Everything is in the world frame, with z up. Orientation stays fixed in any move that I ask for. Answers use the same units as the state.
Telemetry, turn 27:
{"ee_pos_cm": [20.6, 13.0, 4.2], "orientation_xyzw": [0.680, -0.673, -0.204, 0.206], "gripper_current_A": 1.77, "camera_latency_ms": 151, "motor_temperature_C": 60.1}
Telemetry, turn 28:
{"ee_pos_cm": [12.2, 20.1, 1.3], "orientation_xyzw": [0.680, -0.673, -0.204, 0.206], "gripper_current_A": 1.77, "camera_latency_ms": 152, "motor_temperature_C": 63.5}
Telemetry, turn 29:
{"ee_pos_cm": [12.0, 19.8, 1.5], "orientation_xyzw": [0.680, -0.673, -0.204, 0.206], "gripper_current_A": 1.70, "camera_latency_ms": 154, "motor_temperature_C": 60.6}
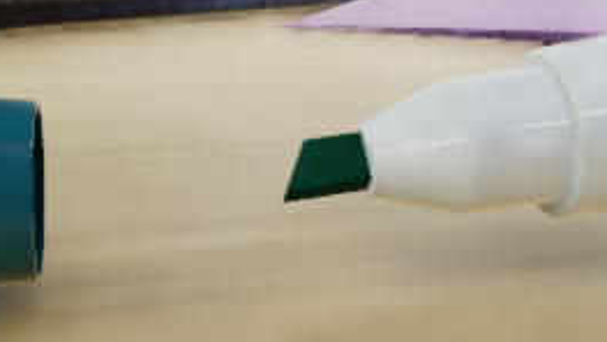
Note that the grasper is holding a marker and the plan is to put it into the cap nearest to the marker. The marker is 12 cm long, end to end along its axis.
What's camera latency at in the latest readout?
154 ms
